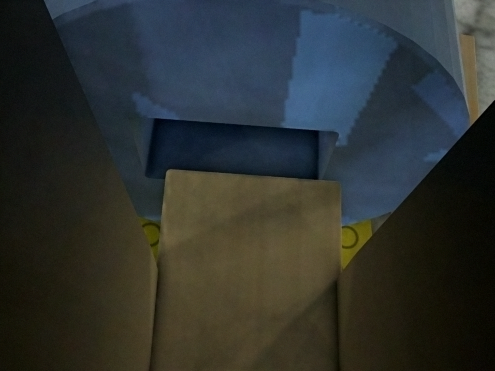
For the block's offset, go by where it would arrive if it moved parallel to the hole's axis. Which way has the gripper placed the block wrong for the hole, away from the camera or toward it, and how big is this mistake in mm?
Toward the camera, 0.7 mm.
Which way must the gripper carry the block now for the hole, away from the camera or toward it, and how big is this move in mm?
Away from the camera, 0.7 mm.
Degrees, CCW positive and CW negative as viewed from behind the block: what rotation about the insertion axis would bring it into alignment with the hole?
3°
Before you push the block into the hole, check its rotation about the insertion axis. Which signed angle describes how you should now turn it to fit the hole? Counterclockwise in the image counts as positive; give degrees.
+3°
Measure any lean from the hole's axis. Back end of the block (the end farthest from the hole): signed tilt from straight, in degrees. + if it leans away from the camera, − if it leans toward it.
5°
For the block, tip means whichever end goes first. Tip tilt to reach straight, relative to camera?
5° away from the camera.
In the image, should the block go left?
Yes
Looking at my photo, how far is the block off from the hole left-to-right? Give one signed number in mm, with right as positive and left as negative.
+3.1 mm
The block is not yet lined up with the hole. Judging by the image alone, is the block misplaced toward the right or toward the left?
Toward the right
